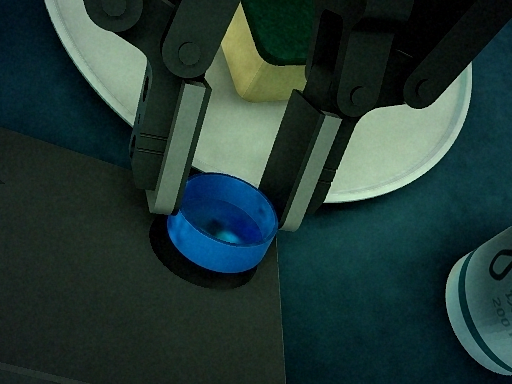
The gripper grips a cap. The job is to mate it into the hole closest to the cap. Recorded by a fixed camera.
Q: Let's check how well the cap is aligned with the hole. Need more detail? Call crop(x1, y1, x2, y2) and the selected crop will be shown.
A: crop(40, 110, 280, 350)
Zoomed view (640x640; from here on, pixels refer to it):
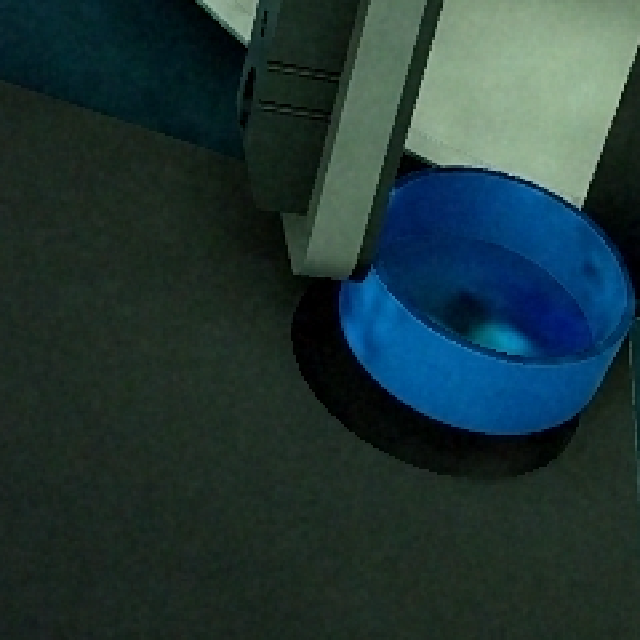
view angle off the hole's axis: 51°

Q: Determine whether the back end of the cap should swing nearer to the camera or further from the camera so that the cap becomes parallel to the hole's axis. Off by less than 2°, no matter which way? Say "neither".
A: further

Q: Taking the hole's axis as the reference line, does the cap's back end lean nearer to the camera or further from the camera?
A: nearer

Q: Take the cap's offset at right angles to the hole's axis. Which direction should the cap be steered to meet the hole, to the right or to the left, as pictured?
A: It should be steered to the left.

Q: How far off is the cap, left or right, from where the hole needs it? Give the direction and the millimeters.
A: 1.6 mm right
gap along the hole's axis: 2.7 mm
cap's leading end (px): (472, 329)

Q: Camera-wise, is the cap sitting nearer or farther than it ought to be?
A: farther

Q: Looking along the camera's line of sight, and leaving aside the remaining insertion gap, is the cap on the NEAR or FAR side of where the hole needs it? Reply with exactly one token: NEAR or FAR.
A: FAR
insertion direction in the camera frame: [-0.39, 0.76, 0.52]
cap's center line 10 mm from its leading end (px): (501, 264)
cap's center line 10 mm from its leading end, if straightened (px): (505, 260)
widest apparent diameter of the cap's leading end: 275 px
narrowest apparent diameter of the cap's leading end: 183 px
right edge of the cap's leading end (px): (597, 386)
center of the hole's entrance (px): (440, 362)
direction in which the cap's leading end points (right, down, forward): [-0.35, 0.73, 0.59]
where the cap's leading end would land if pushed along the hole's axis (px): (463, 347)
